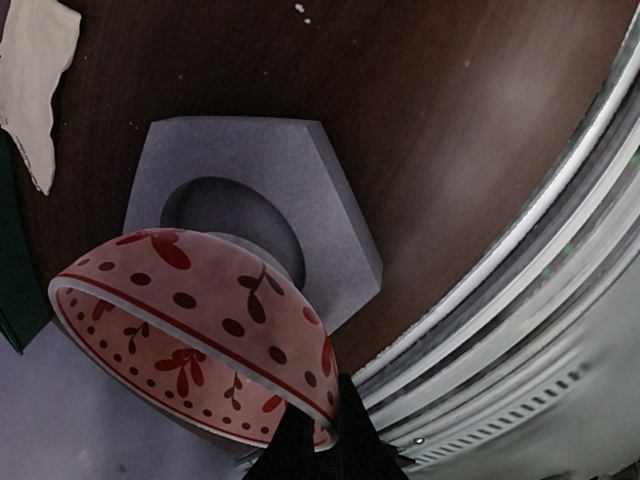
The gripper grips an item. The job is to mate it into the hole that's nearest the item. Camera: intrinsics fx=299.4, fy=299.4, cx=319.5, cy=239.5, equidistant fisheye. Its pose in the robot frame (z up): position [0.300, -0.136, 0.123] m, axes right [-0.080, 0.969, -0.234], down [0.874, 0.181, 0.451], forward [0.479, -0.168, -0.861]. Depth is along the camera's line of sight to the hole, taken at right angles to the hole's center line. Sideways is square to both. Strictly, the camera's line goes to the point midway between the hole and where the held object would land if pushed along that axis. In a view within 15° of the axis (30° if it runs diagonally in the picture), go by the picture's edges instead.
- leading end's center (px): x=236, y=281
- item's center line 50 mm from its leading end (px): x=184, y=379
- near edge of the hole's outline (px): x=271, y=203
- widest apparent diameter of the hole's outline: 167 px
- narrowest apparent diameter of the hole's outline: 122 px
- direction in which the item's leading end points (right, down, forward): [0.22, -0.62, 0.75]
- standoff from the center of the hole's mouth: 7.5 mm
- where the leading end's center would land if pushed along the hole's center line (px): x=243, y=272
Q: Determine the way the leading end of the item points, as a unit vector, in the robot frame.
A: [-0.20, -0.03, -0.98]
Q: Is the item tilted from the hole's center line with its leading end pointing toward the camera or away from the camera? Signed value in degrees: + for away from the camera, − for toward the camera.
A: -8
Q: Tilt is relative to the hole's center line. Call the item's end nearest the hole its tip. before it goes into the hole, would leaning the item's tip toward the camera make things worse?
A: yes
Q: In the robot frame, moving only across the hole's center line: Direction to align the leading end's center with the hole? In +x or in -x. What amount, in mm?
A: -x, 5.3 mm
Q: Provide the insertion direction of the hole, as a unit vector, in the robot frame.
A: [0.00, 0.00, -1.00]
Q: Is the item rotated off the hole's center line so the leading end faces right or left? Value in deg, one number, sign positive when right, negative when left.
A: -8
